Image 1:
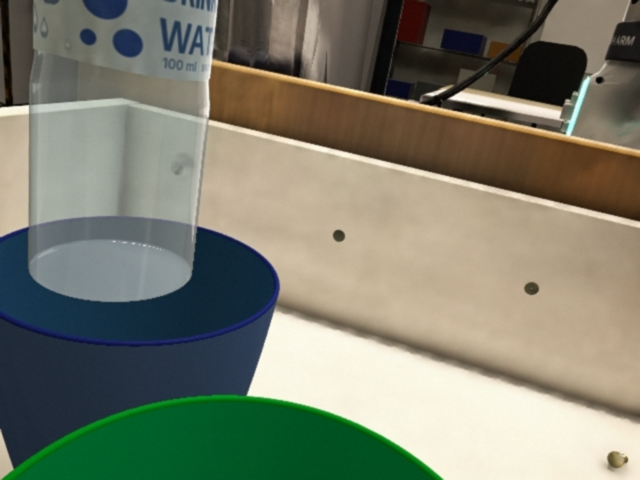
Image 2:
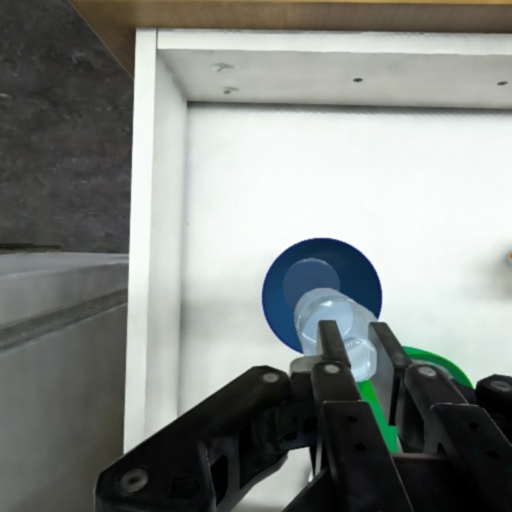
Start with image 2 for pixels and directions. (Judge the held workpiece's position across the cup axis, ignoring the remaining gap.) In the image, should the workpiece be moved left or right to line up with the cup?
Left
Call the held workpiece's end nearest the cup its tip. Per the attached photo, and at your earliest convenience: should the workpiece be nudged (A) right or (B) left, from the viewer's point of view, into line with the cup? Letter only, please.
B
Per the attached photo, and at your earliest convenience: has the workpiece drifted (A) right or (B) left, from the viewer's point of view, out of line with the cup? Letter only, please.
A
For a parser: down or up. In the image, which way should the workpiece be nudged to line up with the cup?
up
